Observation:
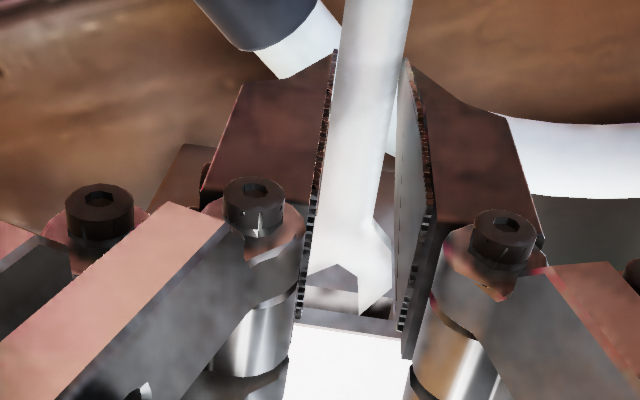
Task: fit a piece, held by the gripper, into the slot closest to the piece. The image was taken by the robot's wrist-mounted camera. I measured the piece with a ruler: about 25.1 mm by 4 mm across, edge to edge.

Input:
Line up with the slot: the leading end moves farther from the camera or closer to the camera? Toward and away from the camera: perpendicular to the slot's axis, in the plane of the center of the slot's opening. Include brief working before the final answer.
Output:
Leading end at (329, 306), slot at (330, 299)
Gap along the axis ≈ 1.6 mm
Pushed straight in, it lands at (328, 311)
Its miss has a component of 11.8 px closer to the camera
Scale that way ≈ 2.91 px/mm
Offset = 11.8 / 2.91 = 4.1 mm
So: Farther
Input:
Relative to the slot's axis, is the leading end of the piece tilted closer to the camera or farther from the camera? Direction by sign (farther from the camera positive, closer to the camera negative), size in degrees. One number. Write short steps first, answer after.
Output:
If it were straight, the piece would be seen about 49° from end-on
It's seen about 48° from end-on
Its tail end leans 49 - 48 = 1° closer to the camera, so its leading end points farther from the camera
So: 1
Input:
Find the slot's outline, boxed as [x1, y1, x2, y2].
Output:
[265, 279, 393, 320]
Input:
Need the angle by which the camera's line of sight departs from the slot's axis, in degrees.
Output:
50
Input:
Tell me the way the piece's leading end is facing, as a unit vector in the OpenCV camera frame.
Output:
[-0.12, 0.82, 0.56]
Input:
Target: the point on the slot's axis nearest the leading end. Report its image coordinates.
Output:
(331, 294)
